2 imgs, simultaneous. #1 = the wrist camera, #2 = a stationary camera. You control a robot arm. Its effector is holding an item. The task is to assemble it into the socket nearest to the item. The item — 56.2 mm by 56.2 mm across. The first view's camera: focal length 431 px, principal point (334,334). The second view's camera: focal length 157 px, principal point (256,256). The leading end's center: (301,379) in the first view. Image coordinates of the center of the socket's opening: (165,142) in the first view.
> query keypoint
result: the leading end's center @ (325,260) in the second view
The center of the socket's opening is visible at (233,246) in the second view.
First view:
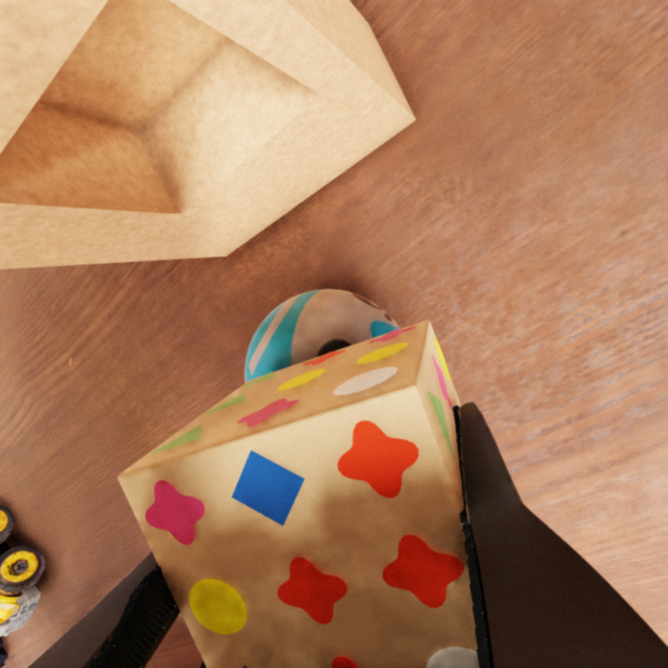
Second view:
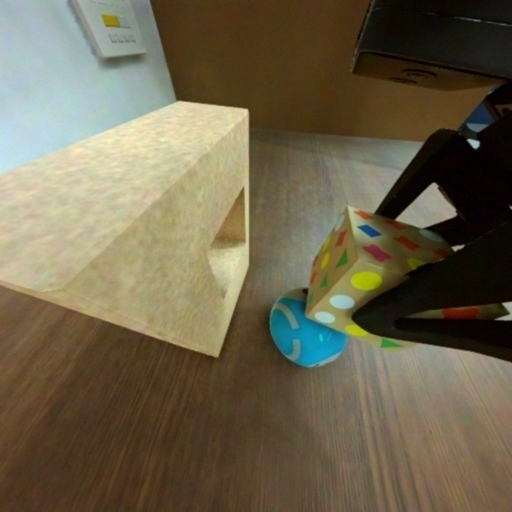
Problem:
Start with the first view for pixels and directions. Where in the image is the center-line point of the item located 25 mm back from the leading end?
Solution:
(342,482)
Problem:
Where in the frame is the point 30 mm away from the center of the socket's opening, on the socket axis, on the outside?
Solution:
(223,262)
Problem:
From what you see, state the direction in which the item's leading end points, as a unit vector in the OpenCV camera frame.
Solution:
[-0.36, -0.93, -0.10]
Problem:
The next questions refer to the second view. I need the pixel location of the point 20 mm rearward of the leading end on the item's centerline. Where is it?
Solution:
(356,271)
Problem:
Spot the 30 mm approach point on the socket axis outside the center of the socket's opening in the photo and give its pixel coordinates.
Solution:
(276,255)
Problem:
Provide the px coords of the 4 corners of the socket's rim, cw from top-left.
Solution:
(244,184), (245,242), (223,300), (205,253)
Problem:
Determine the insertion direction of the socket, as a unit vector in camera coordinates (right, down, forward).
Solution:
[-0.97, -0.22, 0.12]
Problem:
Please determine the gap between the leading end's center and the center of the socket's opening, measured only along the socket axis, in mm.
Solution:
61.0
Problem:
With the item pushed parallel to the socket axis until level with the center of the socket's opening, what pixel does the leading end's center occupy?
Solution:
(235,241)
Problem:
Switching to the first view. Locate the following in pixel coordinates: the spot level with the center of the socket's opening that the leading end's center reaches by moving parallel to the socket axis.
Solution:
(179,128)
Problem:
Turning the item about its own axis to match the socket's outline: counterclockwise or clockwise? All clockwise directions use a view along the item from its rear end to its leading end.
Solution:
Counterclockwise
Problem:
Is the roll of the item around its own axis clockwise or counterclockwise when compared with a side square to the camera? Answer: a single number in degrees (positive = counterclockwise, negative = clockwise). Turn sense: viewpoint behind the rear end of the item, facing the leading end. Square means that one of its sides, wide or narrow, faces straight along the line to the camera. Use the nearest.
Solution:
24
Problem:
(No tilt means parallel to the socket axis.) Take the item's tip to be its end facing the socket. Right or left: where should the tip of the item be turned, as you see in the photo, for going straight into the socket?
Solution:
left
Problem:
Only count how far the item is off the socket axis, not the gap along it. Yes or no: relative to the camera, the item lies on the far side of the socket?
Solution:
No
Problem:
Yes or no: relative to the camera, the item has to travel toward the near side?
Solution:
No
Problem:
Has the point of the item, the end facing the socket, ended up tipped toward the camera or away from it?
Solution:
Toward the camera
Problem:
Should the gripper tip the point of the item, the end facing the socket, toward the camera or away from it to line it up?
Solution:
Away from it
